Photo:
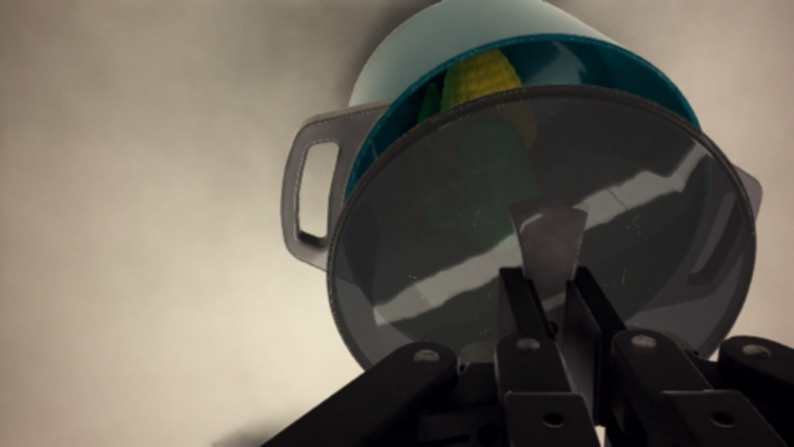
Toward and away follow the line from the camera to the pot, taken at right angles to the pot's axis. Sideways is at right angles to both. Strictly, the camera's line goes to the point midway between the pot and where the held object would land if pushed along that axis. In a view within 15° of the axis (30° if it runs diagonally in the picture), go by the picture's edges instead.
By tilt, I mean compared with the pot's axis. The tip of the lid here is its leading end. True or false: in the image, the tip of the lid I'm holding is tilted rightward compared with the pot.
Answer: True
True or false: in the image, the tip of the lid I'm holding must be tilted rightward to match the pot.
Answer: False
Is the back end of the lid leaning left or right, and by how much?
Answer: Left, 6°
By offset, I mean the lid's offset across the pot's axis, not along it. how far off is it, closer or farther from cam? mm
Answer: farther, 1 mm
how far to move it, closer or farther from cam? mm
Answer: closer, 1 mm
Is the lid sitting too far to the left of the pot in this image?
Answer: Yes
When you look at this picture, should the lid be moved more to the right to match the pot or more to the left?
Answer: right
